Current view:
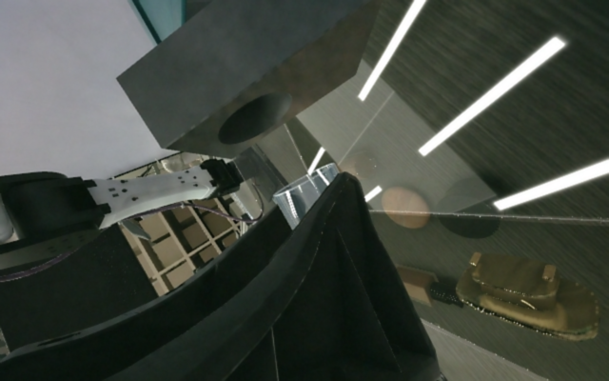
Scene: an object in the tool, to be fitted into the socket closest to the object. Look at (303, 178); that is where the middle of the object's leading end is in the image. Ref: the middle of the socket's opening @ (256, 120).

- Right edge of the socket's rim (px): (291, 98)
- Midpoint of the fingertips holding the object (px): (308, 184)
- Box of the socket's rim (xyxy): [218, 91, 291, 144]
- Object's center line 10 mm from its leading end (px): (311, 194)
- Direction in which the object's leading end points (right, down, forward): [-0.47, -0.87, -0.13]
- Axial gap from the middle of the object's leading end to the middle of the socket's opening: 37 mm
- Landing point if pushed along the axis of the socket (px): (267, 122)
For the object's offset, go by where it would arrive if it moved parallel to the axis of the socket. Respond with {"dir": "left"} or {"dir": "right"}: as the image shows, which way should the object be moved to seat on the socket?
{"dir": "left"}
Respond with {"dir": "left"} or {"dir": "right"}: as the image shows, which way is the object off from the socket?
{"dir": "right"}
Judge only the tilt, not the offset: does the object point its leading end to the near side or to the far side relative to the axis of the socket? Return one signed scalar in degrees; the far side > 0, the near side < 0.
-6
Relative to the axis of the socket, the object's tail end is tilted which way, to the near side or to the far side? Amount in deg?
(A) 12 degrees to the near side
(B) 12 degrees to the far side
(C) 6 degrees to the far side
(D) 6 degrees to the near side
C
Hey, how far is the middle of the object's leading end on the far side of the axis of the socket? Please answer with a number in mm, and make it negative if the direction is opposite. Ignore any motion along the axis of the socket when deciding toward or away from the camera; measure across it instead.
10
